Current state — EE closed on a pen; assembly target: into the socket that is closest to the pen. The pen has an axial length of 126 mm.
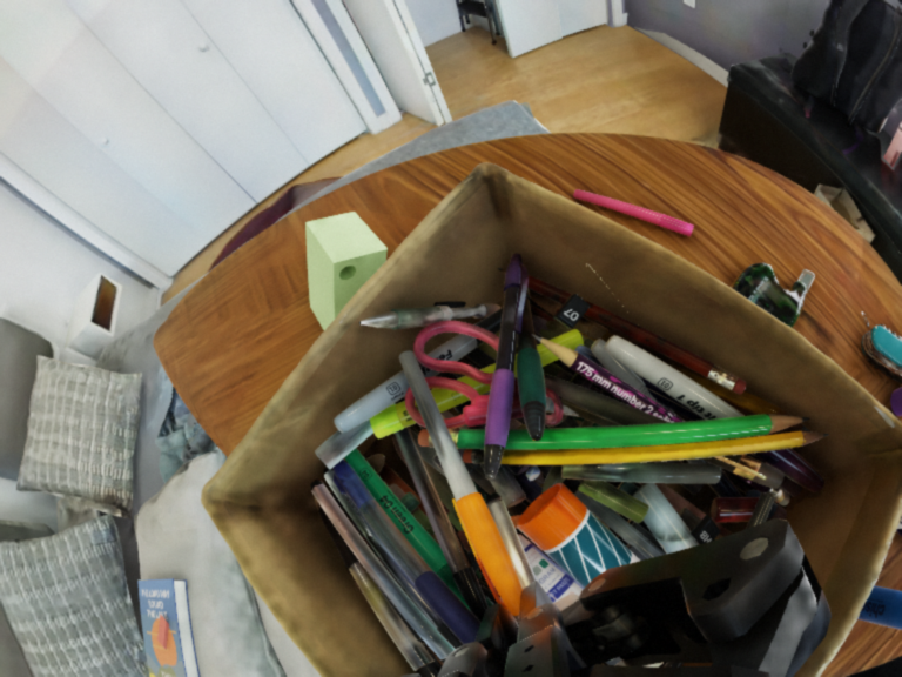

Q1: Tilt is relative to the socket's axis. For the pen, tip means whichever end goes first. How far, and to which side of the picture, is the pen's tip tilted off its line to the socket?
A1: 11.8° to the right

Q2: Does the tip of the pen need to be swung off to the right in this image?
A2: No.

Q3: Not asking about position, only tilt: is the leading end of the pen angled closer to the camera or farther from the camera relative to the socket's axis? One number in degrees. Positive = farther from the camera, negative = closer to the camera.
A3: 5.1

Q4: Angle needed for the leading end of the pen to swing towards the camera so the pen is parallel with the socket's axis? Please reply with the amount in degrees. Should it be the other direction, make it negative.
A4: 5.1

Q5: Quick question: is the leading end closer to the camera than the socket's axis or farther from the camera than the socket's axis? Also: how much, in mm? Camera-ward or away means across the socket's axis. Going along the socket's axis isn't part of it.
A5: Farther, 3 mm
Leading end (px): [406, 355]
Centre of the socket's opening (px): [347, 272]
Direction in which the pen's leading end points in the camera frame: [-0.37, -0.74, 0.56]
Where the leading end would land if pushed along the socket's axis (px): [348, 276]
